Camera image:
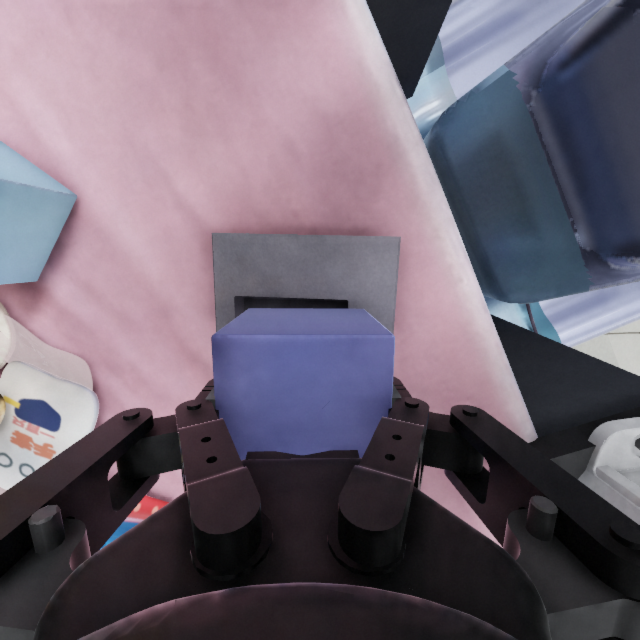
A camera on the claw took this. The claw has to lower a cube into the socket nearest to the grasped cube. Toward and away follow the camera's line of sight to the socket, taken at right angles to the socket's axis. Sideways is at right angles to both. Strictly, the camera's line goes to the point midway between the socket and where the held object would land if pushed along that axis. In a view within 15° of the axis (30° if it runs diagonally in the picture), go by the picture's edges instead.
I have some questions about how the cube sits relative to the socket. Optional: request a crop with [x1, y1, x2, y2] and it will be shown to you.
[160, 220, 430, 490]
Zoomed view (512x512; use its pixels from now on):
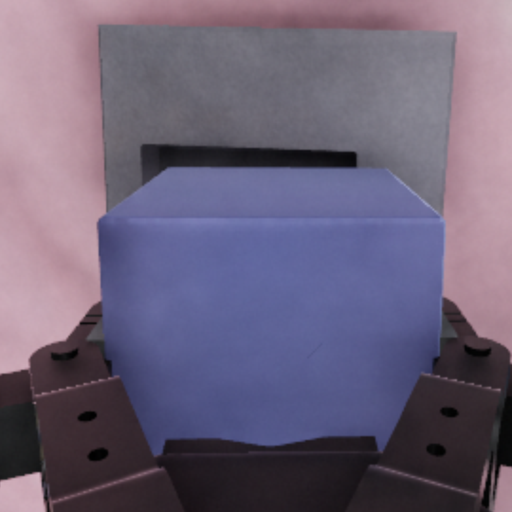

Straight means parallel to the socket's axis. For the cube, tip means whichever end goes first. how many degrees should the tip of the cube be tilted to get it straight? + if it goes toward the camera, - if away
+4.1°

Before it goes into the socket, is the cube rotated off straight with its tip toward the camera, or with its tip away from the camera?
It's rotated with its tip away from the camera.

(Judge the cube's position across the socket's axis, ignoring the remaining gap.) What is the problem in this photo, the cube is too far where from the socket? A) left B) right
B

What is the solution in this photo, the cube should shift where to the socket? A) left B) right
A

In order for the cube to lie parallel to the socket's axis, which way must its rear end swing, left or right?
Left

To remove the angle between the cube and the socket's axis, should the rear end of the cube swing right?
No
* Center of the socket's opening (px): [246, 259]
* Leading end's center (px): [277, 280]
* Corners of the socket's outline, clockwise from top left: [140, 143], [357, 151], [347, 368], [147, 355]
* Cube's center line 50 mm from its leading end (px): [275, 352]
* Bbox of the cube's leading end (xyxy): [166, 166, 388, 386]
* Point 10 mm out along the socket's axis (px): [241, 269]
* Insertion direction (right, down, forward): [0.08, -0.21, 0.98]
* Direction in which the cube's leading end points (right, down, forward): [-0.03, -0.18, 0.98]
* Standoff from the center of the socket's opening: 6.3 mm
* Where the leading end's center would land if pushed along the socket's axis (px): [280, 273]
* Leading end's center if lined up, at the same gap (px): [243, 265]
